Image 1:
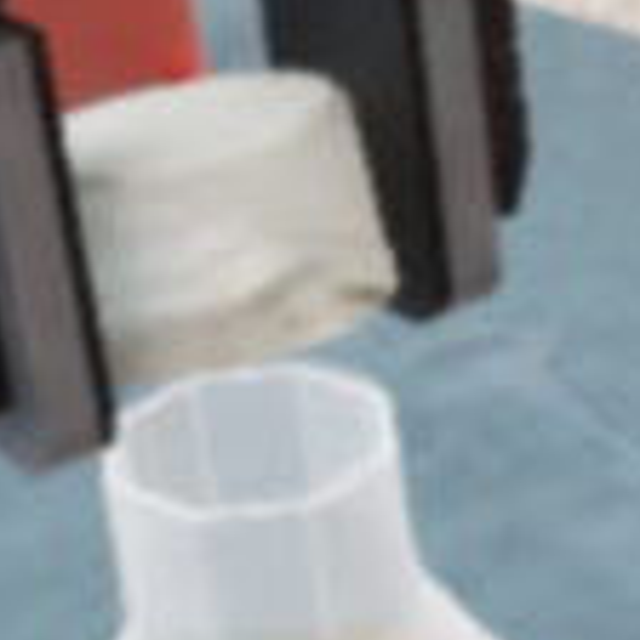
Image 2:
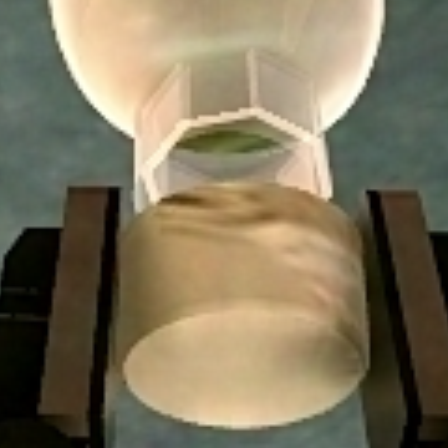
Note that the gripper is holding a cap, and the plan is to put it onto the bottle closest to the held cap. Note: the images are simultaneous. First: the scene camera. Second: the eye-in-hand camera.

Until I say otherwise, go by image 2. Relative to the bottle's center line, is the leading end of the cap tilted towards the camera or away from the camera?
towards
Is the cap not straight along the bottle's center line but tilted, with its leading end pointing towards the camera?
yes
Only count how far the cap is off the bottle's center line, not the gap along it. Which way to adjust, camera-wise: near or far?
Near.
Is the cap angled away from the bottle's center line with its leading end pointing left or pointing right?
right
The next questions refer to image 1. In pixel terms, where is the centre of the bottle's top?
[247, 439]
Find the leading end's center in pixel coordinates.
[209, 313]
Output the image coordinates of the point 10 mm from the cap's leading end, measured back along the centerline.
[182, 202]
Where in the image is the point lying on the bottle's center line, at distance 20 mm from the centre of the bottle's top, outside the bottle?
[213, 227]
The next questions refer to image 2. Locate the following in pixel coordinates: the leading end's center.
[240, 256]
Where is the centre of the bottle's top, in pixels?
[238, 182]
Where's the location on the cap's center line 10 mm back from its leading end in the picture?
[242, 323]
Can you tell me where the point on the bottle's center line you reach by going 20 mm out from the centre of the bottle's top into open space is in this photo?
[243, 292]
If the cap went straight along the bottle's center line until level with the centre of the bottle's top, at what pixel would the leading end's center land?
[237, 198]
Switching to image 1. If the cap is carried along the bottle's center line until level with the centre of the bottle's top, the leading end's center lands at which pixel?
[228, 427]
